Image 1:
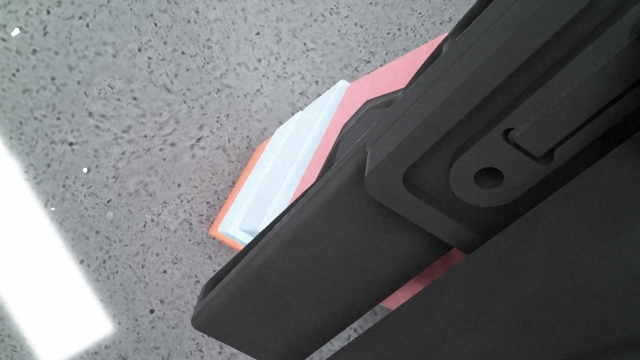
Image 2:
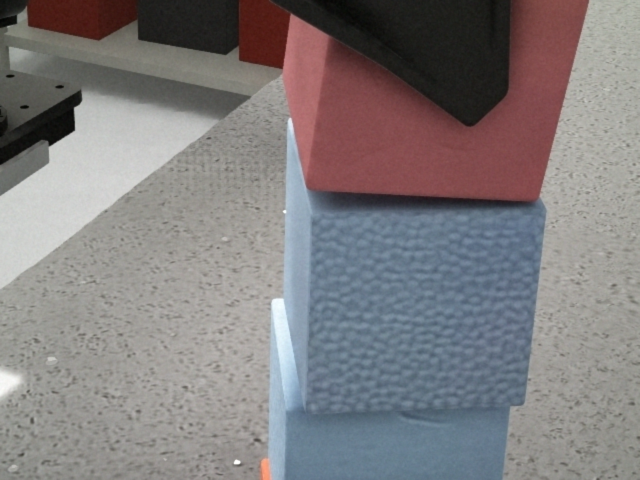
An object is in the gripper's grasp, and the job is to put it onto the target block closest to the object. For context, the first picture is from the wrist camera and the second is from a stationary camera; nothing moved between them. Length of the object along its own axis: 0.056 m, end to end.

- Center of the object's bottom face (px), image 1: (382, 203)
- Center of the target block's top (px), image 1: (376, 197)
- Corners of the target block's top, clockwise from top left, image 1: (342, 76), (486, 166), (411, 317), (256, 230)
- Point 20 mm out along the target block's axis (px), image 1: (398, 194)
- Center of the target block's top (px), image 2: (410, 158)
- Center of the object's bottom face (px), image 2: (404, 137)
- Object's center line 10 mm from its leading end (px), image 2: (411, 101)
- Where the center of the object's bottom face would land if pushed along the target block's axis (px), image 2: (402, 160)
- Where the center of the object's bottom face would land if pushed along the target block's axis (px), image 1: (376, 204)

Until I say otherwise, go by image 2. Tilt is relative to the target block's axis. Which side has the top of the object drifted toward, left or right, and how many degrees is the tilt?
Right, 7°

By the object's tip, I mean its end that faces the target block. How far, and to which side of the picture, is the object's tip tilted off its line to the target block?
7° to the left

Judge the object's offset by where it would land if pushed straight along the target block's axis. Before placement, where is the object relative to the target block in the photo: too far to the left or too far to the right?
It's too far to the left.

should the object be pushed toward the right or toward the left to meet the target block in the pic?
toward the right

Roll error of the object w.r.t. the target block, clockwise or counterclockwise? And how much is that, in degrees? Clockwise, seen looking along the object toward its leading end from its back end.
1 degree counterclockwise

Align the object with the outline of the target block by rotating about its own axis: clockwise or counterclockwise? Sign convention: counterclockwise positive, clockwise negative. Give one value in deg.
-1

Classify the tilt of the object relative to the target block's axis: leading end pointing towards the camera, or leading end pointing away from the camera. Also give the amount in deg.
6 degrees away

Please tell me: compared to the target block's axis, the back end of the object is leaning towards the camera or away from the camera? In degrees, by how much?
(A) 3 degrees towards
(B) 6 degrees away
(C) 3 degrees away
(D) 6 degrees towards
D

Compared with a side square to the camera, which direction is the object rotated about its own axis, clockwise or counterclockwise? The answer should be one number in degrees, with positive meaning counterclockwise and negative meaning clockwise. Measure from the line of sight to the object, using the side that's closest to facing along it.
+15

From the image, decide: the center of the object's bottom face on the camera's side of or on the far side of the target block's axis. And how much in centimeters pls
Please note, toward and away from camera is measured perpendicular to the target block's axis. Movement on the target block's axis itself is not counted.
0.1 cm to the camera's side

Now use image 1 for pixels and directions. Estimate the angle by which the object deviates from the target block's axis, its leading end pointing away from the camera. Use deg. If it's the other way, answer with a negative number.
-9

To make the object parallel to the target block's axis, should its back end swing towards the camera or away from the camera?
Towards

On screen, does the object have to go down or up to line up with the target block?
Up

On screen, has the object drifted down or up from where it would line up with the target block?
Down
